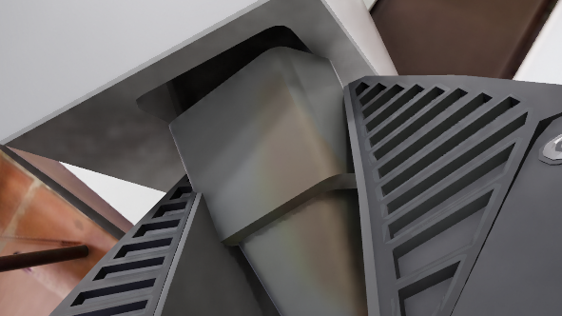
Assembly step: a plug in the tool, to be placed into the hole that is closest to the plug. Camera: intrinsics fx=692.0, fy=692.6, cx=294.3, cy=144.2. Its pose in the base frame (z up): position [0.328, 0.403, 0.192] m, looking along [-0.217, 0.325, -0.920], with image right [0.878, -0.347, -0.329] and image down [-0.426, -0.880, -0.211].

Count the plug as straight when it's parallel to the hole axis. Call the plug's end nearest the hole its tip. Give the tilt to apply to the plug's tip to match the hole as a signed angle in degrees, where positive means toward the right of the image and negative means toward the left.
+3°
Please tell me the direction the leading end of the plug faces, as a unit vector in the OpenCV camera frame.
[-0.40, -0.87, 0.28]
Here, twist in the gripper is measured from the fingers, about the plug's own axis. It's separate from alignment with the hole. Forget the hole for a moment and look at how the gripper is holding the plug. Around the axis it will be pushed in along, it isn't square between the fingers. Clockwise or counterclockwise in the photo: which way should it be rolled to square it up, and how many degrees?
clockwise, 15 degrees
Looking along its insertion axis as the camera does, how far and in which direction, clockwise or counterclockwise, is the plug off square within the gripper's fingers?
It's 15° counterclockwise off square in the fingers.
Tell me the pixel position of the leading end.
[250, 94]
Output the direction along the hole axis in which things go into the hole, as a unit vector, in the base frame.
[0.00, 1.00, 0.00]
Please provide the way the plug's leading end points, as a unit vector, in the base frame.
[-0.04, 1.00, 0.05]
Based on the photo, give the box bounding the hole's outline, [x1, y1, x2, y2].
[127, 20, 324, 133]
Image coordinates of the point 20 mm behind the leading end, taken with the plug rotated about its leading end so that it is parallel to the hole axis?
[293, 205]
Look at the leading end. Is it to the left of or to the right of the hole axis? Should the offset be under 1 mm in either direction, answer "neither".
Right
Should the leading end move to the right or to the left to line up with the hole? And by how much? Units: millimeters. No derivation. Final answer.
2.3 mm left
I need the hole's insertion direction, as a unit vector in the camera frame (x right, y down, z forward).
[-0.35, -0.88, 0.33]
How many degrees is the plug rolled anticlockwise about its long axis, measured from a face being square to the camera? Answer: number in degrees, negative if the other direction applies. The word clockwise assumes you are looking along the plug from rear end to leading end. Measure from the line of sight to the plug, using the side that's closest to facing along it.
+30
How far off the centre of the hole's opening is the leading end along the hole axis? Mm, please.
0.8 mm
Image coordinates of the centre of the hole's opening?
[231, 83]
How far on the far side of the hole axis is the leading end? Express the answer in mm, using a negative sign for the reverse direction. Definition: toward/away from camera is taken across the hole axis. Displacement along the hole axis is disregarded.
+4.6
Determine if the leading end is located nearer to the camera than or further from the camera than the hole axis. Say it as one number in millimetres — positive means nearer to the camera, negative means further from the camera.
-4.6
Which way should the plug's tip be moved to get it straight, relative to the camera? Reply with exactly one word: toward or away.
away
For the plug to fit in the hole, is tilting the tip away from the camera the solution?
Yes
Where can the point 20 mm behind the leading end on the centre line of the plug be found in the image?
[299, 204]
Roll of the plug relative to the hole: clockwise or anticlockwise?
Anticlockwise
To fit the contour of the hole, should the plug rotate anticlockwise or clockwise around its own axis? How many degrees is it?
16 deg clockwise
